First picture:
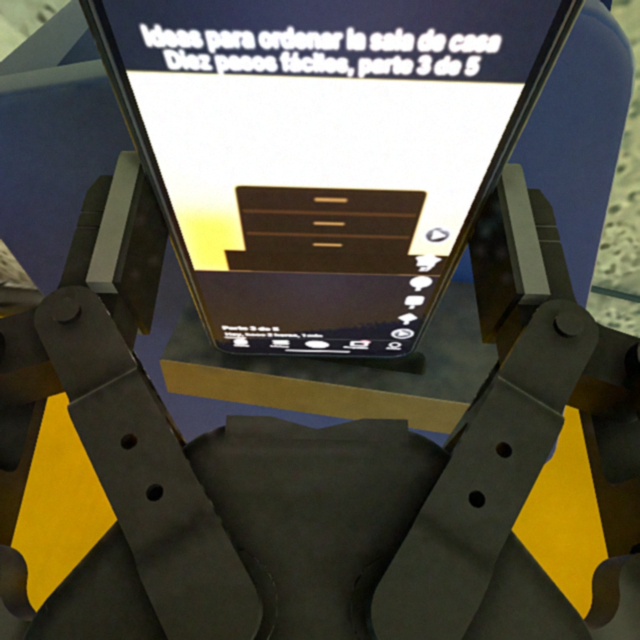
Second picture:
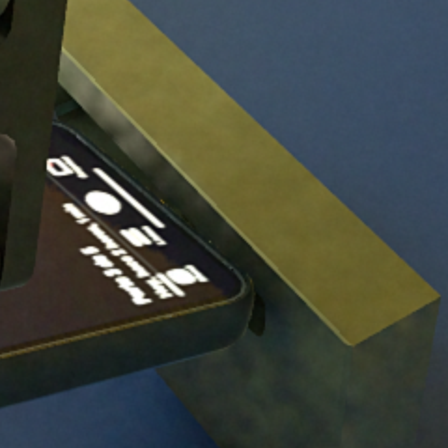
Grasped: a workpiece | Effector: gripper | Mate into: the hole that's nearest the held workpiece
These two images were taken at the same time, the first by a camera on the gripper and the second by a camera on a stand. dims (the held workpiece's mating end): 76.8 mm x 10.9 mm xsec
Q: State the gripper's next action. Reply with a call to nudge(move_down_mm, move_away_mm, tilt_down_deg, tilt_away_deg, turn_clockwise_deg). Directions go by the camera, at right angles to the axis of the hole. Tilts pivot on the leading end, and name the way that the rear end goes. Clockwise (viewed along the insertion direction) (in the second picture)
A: nudge(-3.5, 3.9, 12, 12, 8)
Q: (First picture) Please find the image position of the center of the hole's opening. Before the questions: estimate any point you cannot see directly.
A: (326, 350)
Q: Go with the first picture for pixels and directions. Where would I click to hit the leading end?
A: (313, 346)
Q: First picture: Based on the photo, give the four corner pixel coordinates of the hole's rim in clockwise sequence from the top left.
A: (233, 326), (426, 352), (426, 375), (225, 347)
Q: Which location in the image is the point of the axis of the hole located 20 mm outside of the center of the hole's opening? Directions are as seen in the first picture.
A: (329, 314)
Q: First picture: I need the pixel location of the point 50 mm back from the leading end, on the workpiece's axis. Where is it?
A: (316, 278)
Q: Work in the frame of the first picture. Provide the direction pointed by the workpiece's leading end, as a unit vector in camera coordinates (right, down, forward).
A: [-0.03, 0.45, 0.89]
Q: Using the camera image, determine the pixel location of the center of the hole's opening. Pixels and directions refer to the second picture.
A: (150, 200)
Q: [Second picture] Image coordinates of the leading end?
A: (156, 217)
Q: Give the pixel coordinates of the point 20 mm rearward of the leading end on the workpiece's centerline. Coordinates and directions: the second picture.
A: (70, 233)
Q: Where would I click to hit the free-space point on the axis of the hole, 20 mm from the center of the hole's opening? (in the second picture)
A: (64, 241)
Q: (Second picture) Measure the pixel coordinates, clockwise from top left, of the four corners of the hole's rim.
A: (51, 74), (266, 303), (263, 344), (53, 114)
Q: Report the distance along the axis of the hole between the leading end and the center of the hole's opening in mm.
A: 2.0 mm
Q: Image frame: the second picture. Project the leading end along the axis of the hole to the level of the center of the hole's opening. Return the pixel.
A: (164, 213)
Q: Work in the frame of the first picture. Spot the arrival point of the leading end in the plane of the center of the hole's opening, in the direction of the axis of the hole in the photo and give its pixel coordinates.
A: (313, 349)
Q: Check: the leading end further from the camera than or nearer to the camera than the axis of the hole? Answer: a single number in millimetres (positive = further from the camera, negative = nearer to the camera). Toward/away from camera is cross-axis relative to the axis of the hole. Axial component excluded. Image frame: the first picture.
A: -0.3
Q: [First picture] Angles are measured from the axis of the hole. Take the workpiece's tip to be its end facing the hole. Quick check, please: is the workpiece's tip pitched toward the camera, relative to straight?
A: No
